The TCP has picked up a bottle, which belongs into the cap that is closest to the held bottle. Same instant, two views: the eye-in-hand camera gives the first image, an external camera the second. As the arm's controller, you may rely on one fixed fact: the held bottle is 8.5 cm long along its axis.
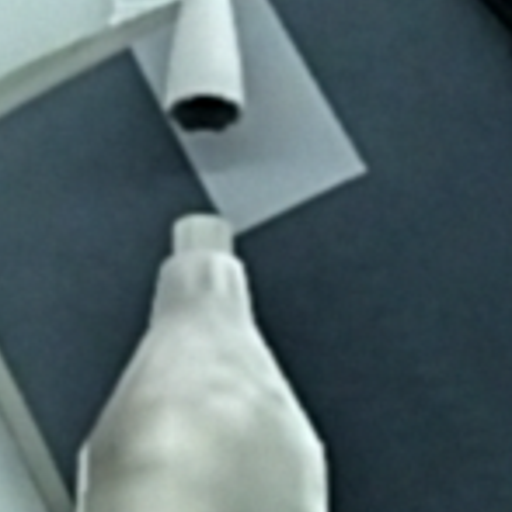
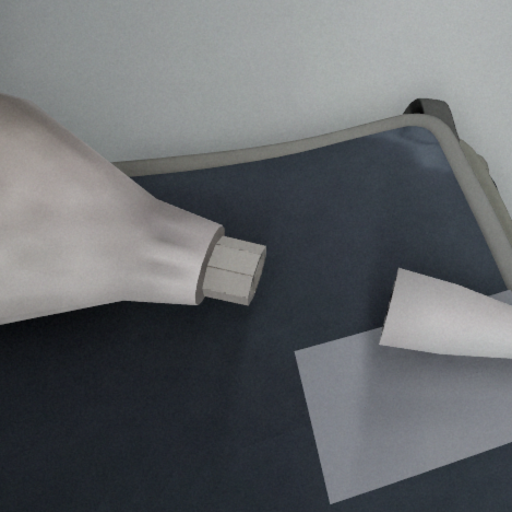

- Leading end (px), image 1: (202, 228)
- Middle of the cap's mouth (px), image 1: (204, 113)
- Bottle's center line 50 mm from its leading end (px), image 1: (202, 474)
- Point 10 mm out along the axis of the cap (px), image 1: (204, 156)
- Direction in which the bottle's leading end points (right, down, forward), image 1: [0.03, -0.90, 0.43]
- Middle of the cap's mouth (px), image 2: (388, 305)
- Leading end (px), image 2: (257, 275)
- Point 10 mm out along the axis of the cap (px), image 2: (339, 294)
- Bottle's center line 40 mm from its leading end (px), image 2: (31, 224)
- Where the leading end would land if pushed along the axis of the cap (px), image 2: (389, 304)
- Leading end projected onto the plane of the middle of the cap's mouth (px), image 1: (203, 114)
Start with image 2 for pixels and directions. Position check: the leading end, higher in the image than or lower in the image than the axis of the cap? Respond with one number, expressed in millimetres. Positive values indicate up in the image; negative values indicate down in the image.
0.2
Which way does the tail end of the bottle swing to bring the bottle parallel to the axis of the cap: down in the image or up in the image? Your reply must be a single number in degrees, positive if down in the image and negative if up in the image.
0
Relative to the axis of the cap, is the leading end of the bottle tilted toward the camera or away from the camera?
Away
